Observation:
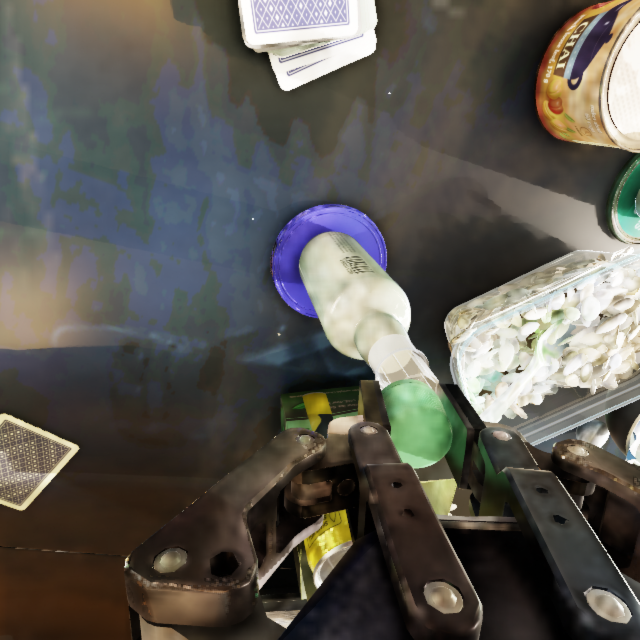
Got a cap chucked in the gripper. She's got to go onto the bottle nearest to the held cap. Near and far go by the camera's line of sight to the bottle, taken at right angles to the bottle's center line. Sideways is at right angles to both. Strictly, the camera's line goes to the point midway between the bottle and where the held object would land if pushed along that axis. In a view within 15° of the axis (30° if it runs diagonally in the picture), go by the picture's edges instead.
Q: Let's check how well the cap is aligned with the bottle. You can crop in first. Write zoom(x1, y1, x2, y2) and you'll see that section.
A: zoom(300, 310, 460, 470)
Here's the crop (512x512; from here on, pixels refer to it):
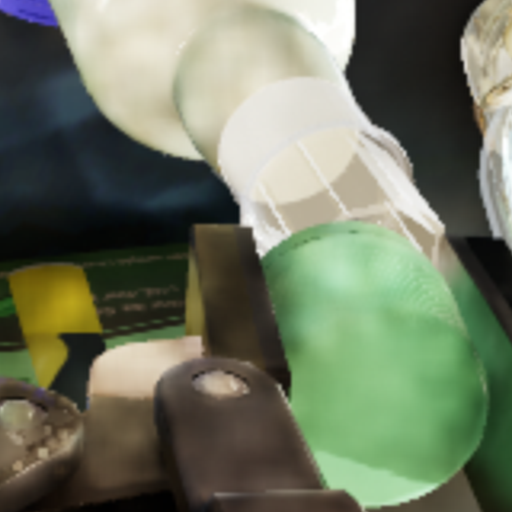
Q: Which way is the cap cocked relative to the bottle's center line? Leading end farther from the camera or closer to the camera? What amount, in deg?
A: 15° farther
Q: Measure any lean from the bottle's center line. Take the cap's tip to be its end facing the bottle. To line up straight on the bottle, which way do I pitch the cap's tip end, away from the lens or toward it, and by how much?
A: Toward the lens, 15°
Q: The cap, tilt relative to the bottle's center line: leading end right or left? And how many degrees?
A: 6° right
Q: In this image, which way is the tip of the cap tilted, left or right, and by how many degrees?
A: Right, 6 degrees
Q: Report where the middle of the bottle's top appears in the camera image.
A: [371, 267]
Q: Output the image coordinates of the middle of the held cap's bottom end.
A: [340, 313]
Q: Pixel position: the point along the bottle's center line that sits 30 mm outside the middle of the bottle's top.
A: [482, 436]
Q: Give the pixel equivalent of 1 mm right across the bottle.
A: 7.9
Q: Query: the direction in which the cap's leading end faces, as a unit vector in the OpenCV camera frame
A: [0.03, -0.31, 0.95]
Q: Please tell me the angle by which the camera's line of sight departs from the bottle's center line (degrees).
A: 45
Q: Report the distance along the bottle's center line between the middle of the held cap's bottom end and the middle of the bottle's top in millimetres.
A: 7 mm
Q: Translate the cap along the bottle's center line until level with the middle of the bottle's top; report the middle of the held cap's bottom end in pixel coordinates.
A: [319, 276]
